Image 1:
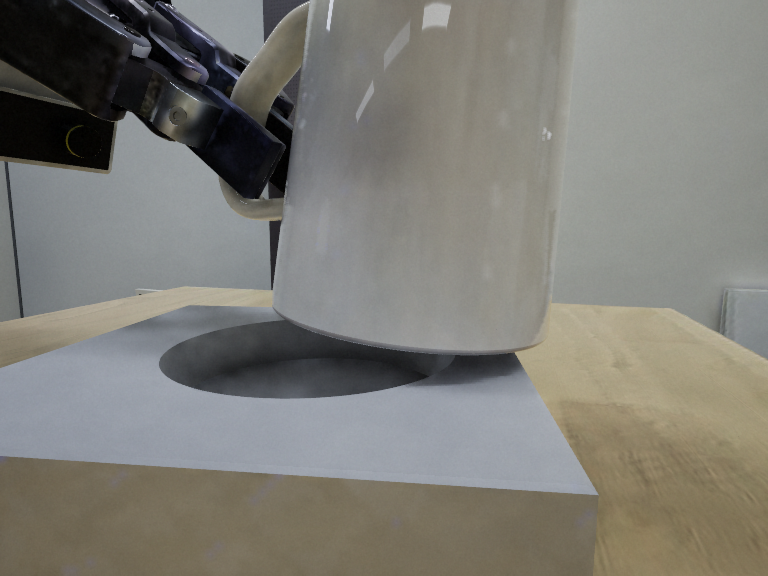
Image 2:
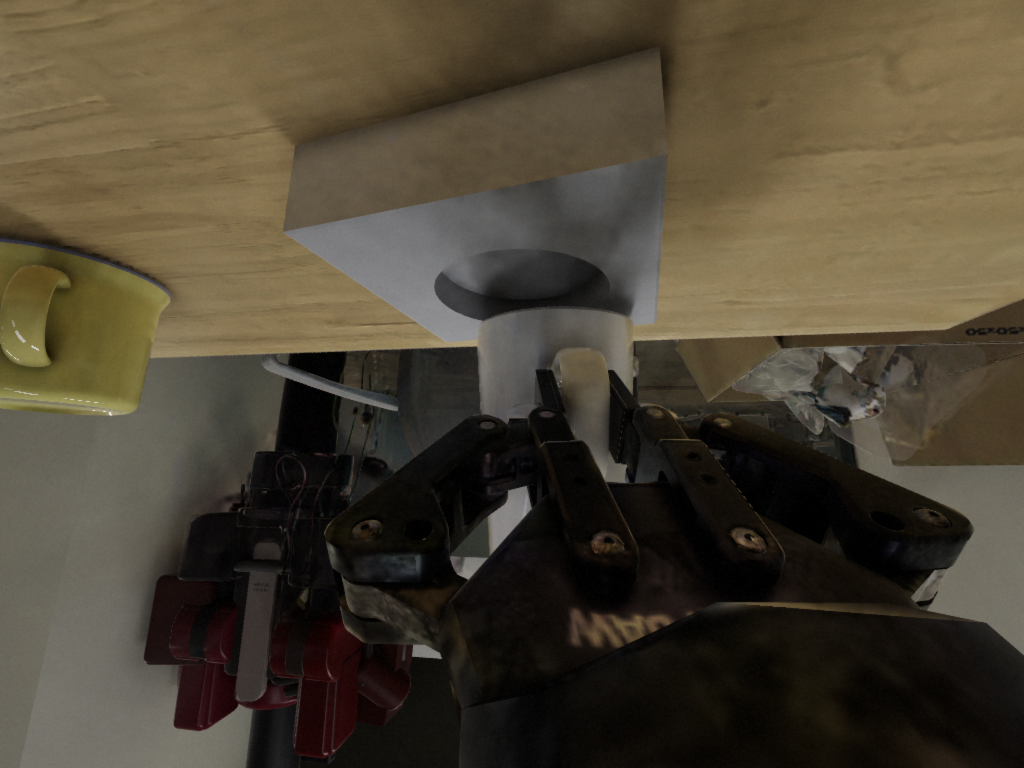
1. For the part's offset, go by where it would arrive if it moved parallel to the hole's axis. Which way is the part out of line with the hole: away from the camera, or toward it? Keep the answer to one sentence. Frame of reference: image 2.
It is out of line away from the camera.
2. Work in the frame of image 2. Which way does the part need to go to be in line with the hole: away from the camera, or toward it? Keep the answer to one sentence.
It needs to go toward the camera.
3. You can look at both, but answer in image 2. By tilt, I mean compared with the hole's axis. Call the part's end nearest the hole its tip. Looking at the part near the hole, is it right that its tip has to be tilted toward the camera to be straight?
No
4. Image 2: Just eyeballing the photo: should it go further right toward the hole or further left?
It should go further left.
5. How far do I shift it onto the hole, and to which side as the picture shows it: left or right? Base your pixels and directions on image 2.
16 mm to the left
